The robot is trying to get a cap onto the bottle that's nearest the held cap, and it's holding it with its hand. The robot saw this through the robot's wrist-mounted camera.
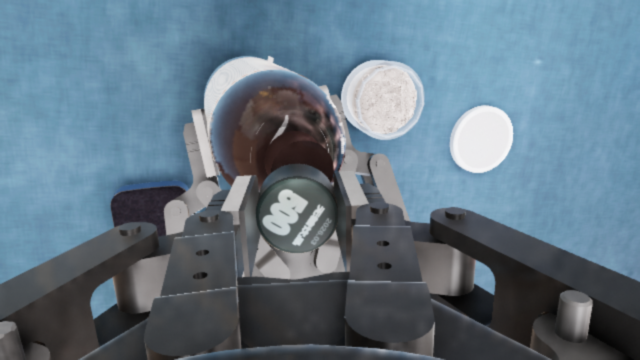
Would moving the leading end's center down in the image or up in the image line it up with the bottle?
up
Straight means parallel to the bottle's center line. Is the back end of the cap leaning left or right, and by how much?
Left, 12°
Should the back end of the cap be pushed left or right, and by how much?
Right, 12°
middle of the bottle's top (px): [302, 172]
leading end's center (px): [297, 200]
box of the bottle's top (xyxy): [270, 140, 334, 202]
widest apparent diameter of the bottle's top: 65 px
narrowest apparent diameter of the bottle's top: 60 px
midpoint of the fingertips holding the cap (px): [296, 206]
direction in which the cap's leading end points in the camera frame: [-0.05, -0.32, 0.94]
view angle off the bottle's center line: 21 degrees
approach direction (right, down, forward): [-0.26, -0.30, 0.92]
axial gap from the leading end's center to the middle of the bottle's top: 5.1 mm
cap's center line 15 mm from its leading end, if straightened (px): [306, 215]
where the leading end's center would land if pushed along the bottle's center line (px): [294, 195]
